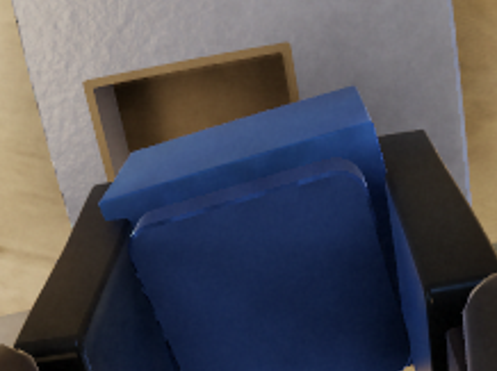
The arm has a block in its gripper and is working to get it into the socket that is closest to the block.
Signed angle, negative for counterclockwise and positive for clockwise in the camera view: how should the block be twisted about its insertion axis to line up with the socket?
7°
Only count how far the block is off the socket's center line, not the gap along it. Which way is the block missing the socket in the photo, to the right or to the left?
It's missing it to the right.
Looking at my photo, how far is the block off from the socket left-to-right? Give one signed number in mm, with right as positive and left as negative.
+12.0 mm
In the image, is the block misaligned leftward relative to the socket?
No
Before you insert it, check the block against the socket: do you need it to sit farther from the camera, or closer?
Farther
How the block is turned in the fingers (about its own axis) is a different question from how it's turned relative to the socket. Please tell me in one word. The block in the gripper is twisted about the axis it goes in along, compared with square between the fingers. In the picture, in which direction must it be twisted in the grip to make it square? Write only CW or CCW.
CW
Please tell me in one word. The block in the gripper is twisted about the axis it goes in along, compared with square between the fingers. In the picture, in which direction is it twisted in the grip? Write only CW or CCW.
CCW
